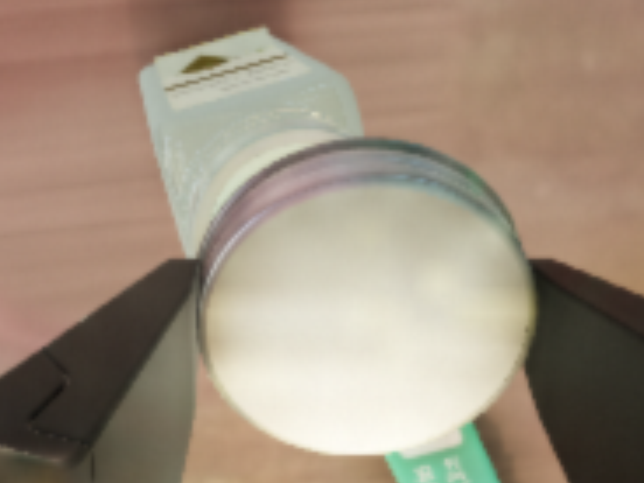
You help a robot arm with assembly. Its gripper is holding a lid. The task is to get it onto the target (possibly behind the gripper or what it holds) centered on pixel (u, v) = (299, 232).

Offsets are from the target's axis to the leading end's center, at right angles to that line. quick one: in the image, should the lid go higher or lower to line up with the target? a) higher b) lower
b
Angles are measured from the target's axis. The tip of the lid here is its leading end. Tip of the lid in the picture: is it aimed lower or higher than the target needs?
higher
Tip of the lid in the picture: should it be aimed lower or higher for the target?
lower
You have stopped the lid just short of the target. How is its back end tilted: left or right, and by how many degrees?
Left, 10°
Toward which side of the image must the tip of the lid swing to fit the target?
Left
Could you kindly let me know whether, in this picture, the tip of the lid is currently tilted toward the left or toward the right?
The tip is tilted toward the right.
